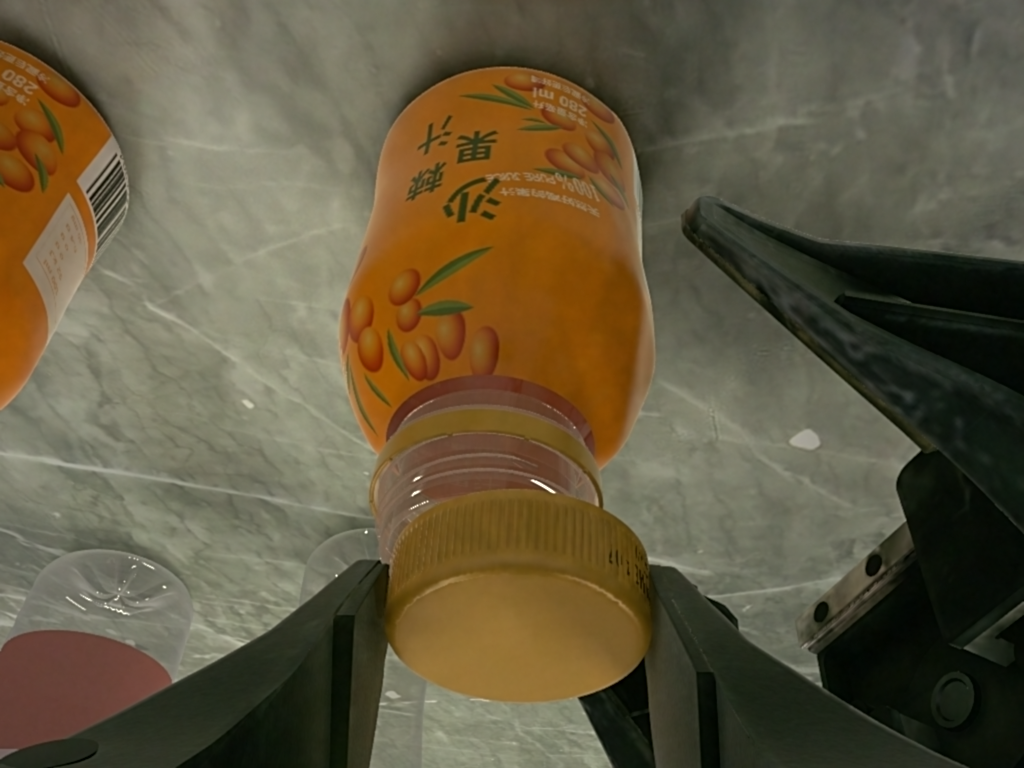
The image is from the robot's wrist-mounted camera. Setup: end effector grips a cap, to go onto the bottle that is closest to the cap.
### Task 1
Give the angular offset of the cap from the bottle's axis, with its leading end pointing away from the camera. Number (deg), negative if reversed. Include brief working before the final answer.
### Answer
If it were straight, the cap would be seen about 57° from end-on
It's seen about 56° from end-on
Its rear end leans 57 - 56 = 1° nearer to the camera, so its leading end points further from the camera
=> 1

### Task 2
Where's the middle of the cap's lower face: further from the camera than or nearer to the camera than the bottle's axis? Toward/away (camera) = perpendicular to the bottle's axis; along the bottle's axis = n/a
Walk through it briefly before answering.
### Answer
Leading end at [519, 570], bottle at [482, 558]
Gap along the axis ≈ 4.5 mm
Pushed straight on, it lands at [520, 546]
Its miss has a component of 14.5 px nearer to the camera
Scale that way ≈ 3.53 px/mm
Offset = 14.5 / 3.53 = 4.1 mm
=> nearer

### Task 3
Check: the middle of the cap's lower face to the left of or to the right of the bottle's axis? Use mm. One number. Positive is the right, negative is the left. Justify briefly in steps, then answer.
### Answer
Leading end at [519, 570], bottle at [482, 558]
Gap along the axis ≈ 4.5 mm
Pushed straight on, it lands at [520, 546]
Its miss has a component of 37.6 px to the right
Scale that way ≈ 6.13 px/mm
Offset = 37.6 / 6.13 = 6.1 mm
=> 6.1
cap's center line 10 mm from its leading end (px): [517, 626]
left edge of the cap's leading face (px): [392, 563]
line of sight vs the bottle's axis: 56 degrees
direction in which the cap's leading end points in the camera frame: [0.04, -0.69, 0.72]
